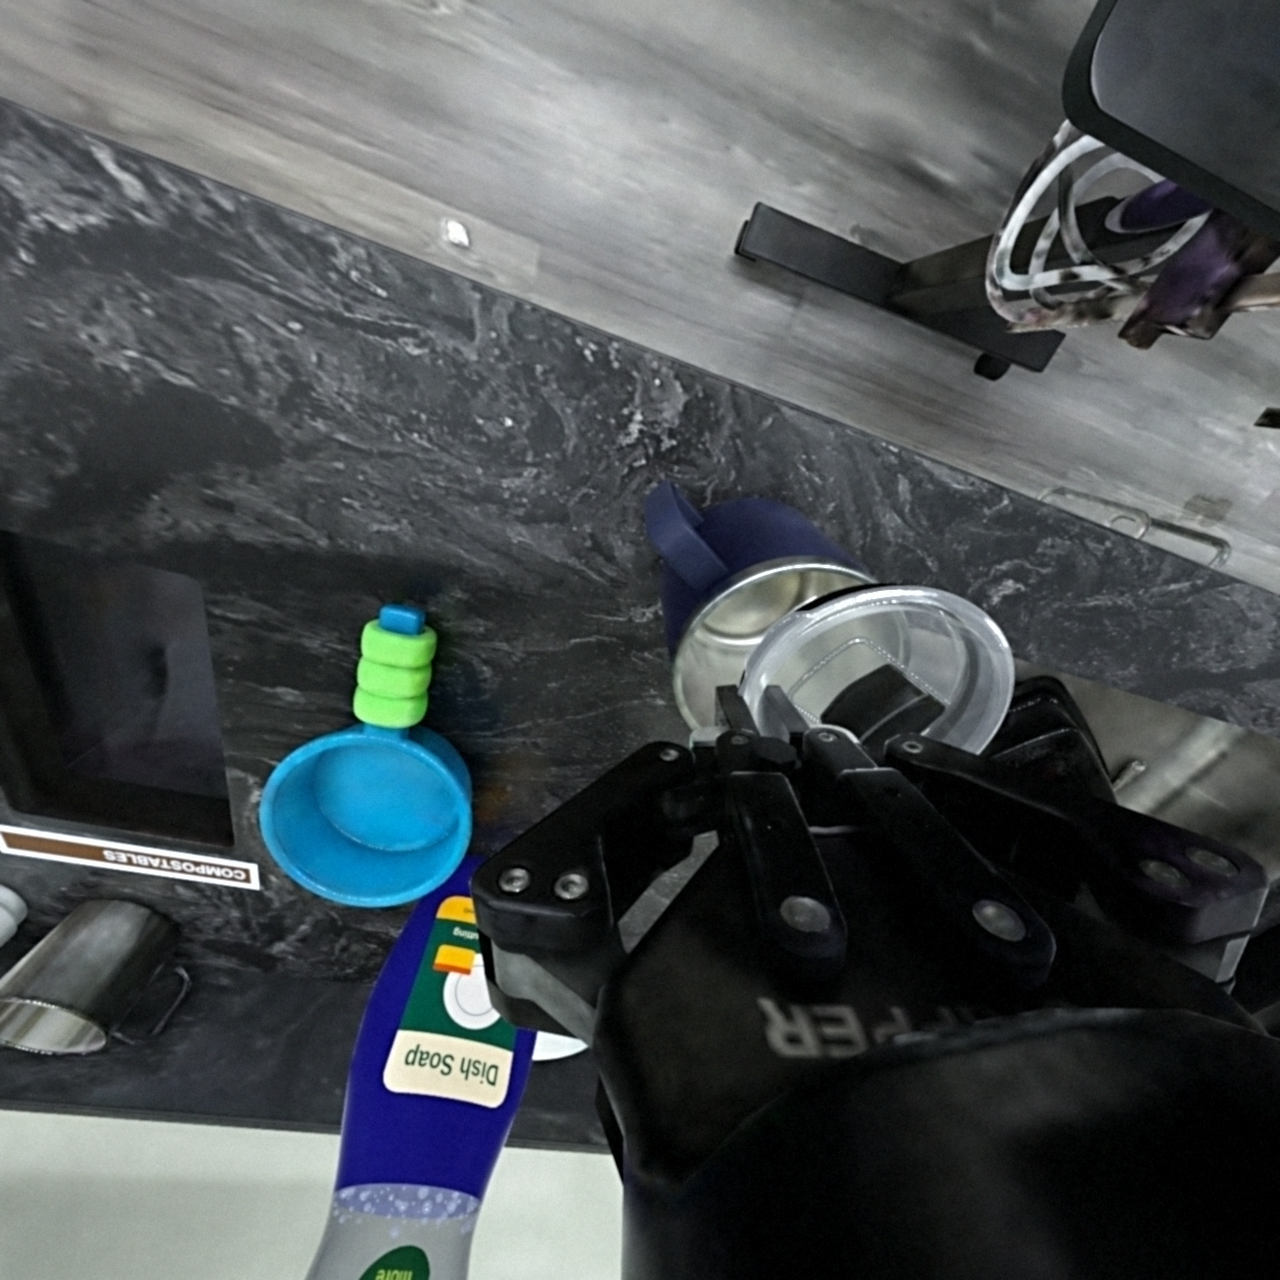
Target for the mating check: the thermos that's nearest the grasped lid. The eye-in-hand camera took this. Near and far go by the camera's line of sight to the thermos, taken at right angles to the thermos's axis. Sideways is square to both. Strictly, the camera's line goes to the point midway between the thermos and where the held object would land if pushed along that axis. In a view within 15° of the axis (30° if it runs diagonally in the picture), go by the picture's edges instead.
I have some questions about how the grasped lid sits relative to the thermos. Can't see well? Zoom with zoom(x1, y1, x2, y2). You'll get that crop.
zoom(600, 410, 1180, 990)
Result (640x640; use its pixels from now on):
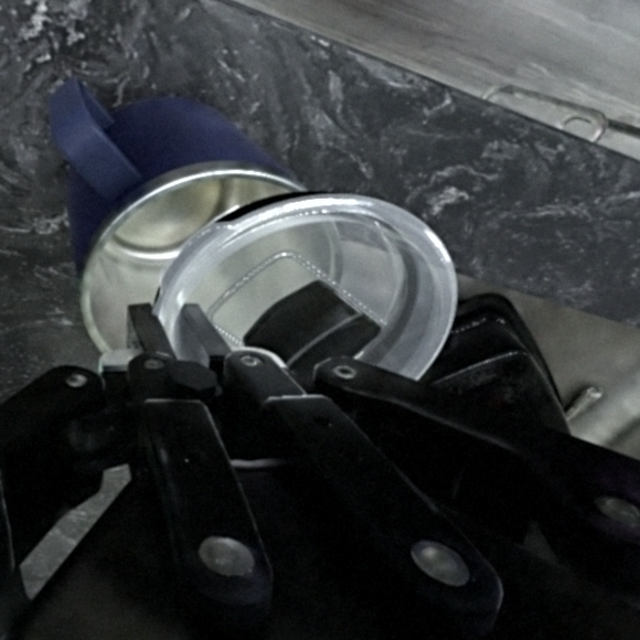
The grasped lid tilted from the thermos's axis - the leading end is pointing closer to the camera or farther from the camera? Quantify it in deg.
2° farther
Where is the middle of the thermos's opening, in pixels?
[211, 292]
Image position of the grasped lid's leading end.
[272, 300]
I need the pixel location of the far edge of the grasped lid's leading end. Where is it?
[315, 375]
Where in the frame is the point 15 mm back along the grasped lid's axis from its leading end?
[291, 326]
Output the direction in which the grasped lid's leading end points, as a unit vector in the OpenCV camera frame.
[-0.01, -0.47, 0.88]
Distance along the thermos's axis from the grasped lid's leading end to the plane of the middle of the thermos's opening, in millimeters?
7 mm
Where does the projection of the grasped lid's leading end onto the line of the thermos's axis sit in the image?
[217, 303]
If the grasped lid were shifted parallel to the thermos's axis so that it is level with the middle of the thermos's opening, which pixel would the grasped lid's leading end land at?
[265, 288]
